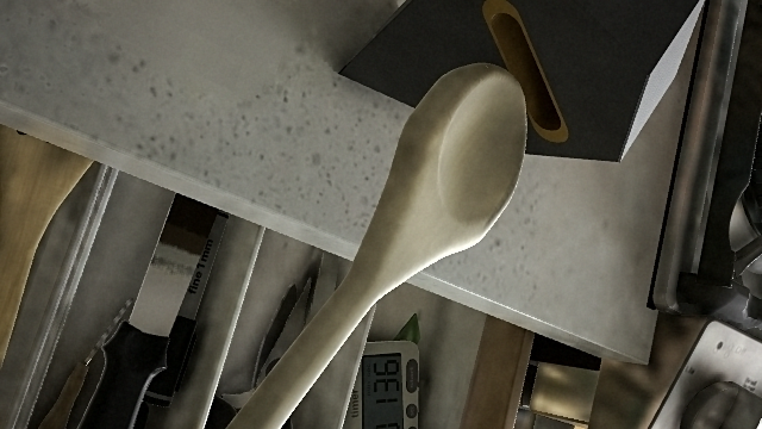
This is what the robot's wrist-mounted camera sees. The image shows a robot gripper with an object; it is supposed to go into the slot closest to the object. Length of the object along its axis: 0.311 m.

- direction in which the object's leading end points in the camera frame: [0.52, -0.65, 0.56]
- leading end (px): (515, 89)
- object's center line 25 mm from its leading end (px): (485, 129)
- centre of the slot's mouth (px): (526, 74)
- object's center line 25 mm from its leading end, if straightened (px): (481, 134)
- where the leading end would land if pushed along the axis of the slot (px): (529, 71)
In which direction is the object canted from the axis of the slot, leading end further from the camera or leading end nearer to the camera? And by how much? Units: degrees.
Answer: further, 9 degrees
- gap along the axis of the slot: 0.0101 m
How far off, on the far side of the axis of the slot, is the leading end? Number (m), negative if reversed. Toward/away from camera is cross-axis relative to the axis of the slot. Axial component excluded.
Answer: -0.0022
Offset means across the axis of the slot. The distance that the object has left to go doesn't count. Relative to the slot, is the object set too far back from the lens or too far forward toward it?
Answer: Too far forward toward the lens, 2.2 mm.
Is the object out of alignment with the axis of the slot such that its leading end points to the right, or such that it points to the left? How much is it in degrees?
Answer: 0 degrees
